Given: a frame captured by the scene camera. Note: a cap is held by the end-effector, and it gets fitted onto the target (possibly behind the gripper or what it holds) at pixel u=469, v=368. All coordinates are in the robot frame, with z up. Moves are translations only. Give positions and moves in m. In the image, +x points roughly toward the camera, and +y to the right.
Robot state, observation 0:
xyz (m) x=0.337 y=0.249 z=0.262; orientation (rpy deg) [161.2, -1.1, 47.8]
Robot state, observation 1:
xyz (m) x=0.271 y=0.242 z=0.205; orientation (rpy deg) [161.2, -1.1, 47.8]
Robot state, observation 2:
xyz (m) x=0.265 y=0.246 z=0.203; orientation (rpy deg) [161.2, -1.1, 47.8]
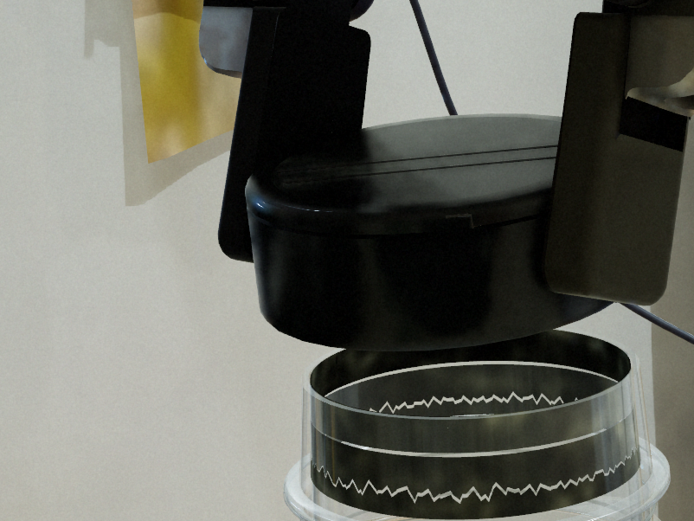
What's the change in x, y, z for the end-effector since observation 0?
x=-0.072 y=-0.003 z=-0.059
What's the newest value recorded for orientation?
[161.2, -1.1, 47.8]
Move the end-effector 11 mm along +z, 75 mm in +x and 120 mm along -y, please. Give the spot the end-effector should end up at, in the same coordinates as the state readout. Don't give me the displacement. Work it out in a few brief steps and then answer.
Now at x=0.265 y=0.246 z=0.203
Move by x=0.075 y=-0.120 z=0.011
x: 0.265 + 0.075 = 0.340
y: 0.246 - 0.120 = 0.126
z: 0.203 + 0.011 = 0.214
=> x=0.340 y=0.126 z=0.214
